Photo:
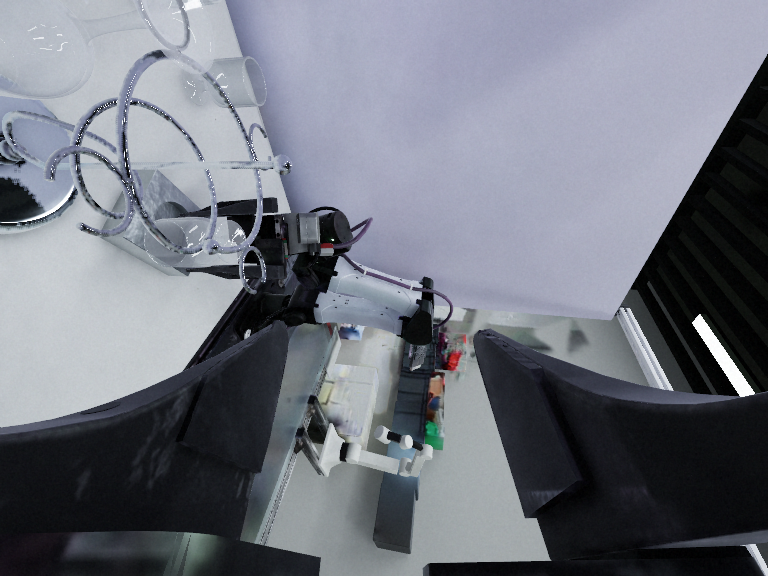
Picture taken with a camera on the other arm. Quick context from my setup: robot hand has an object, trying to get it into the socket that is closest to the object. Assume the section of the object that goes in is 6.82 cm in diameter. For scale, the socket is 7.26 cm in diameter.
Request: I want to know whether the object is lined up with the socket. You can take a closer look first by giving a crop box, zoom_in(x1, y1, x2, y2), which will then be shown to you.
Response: zoom_in(100, 130, 300, 330)
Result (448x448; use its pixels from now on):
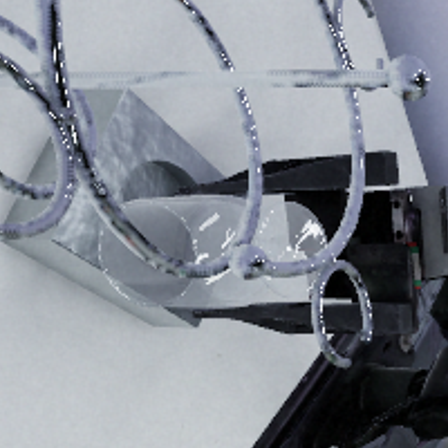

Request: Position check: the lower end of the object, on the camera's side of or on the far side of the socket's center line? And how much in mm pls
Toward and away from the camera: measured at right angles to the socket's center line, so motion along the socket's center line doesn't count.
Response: 19 mm to the camera's side

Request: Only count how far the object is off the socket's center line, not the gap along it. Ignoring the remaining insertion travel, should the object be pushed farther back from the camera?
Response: Yes.

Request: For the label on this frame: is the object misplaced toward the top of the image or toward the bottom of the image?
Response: Bottom

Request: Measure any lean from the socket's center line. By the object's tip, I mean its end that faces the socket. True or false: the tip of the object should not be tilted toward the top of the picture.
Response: False

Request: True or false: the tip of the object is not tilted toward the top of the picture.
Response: True

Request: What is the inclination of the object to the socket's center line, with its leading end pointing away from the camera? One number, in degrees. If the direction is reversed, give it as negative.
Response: 7

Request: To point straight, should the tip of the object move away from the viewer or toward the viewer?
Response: toward
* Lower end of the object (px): (151, 253)
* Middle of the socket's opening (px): (166, 217)
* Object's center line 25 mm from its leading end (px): (181, 253)
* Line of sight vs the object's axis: 38°
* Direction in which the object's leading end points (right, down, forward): [-0.95, -0.02, 0.30]
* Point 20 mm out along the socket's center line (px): (192, 217)
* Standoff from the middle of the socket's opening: 5 mm
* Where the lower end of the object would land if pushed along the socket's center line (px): (144, 253)
